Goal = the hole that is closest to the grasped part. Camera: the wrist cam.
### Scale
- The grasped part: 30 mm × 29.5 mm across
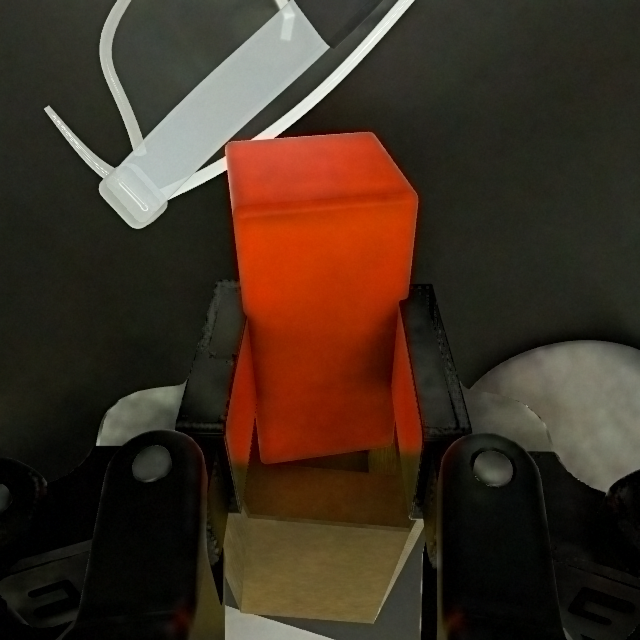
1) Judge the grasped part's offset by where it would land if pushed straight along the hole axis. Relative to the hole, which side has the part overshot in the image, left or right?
Left

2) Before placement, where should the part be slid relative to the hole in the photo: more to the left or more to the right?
It should be slid more to the right.

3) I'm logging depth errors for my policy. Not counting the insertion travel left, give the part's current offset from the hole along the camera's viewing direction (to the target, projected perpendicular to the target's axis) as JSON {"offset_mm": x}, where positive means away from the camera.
{"offset_mm": -1}

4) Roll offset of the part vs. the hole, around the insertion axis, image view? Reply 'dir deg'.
ccw 11

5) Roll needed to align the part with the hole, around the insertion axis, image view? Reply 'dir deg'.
cw 11

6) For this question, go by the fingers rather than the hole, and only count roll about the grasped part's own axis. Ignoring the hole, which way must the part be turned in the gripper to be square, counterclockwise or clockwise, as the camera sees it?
It must be turned clockwise in the gripper.

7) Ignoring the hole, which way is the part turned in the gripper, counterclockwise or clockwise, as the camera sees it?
It's turned counterclockwise in the gripper.

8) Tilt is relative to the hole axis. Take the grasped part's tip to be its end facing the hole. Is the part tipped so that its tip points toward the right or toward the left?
Its tip points toward the right.

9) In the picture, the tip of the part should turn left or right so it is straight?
left
